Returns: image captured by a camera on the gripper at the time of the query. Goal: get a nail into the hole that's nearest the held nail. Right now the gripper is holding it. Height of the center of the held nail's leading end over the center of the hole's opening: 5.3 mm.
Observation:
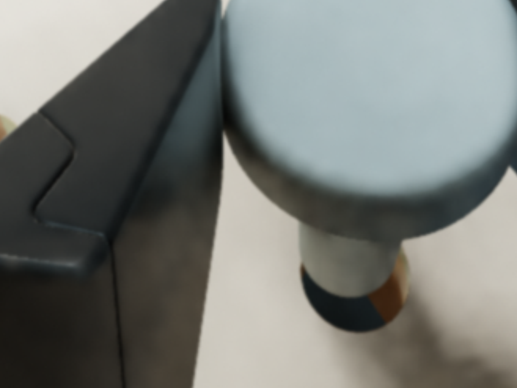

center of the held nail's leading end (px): (347,245)
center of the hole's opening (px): (355,272)
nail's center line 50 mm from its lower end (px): (370,65)
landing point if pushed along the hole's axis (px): (345,258)
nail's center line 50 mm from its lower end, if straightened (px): (373,74)
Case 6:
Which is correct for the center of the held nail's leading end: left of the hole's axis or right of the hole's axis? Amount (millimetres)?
left, 1.6 mm
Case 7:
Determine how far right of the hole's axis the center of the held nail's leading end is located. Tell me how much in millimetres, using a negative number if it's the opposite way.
-1.6
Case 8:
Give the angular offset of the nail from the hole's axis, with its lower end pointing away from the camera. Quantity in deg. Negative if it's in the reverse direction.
-1.0
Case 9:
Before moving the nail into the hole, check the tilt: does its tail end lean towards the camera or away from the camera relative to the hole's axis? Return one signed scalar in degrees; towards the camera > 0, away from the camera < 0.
-1.0
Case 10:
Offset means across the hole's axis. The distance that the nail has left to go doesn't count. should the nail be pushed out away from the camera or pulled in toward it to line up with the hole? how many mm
pulled in toward the camera, 1.6 mm
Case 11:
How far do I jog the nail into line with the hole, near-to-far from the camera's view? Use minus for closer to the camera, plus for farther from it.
-1.6 mm
